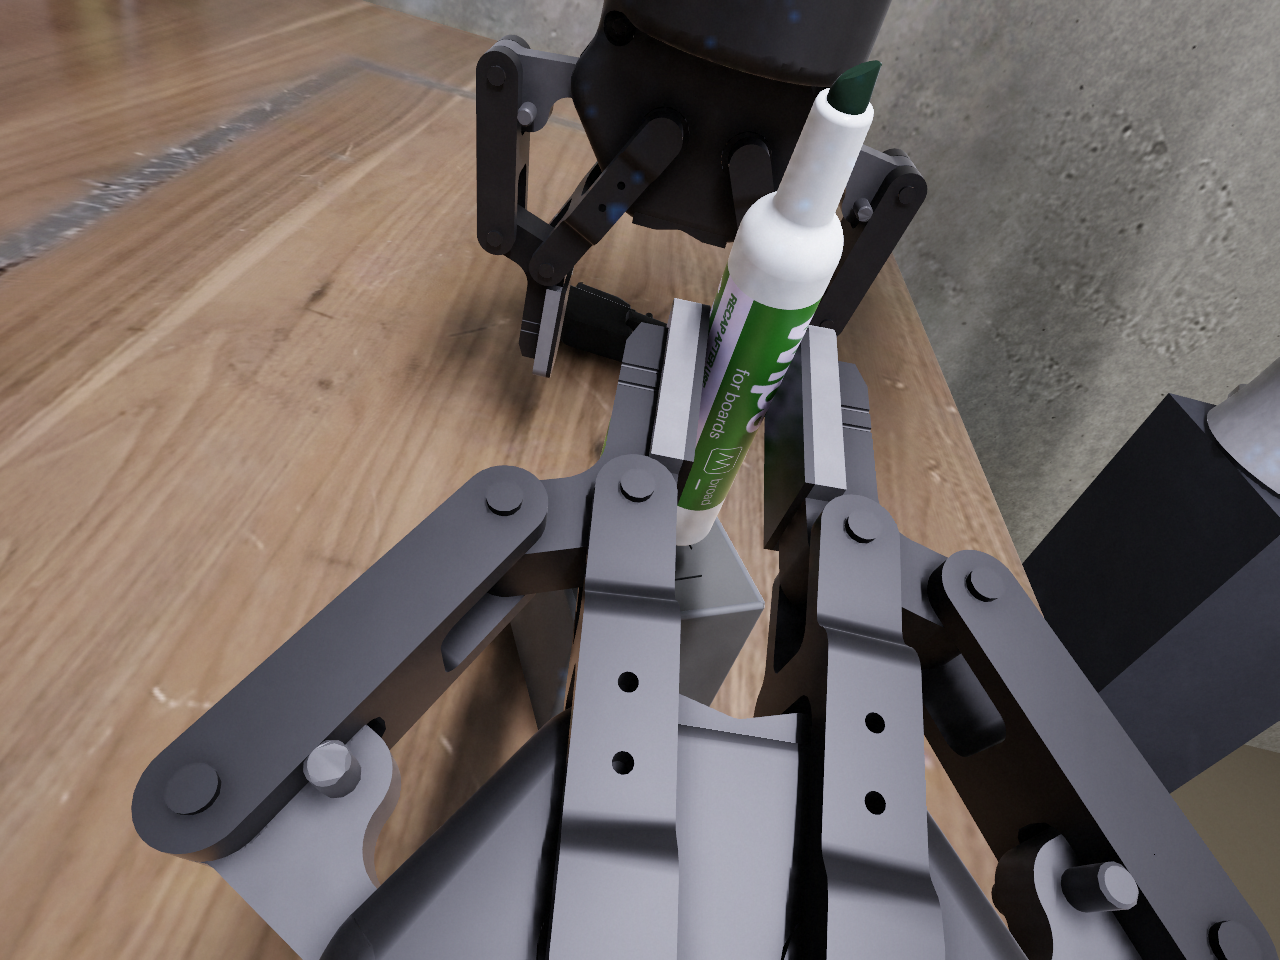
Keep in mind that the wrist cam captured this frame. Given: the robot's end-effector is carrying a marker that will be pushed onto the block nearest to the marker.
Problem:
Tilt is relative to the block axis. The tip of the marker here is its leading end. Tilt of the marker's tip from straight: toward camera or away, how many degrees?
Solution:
Away, 18°
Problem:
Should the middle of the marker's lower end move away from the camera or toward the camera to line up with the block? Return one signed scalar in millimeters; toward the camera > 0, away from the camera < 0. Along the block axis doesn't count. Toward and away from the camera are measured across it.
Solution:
-4
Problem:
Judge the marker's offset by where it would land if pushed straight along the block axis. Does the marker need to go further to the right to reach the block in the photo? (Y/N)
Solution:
N
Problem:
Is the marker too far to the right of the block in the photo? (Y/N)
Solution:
Y
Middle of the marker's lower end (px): (678, 514)
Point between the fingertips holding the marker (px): (738, 374)
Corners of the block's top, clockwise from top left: (527, 480), (693, 472), (768, 606), (577, 632)
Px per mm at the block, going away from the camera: 2.5
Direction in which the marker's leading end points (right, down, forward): [-0.15, 0.52, 0.84]
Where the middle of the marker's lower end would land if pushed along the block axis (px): (661, 559)
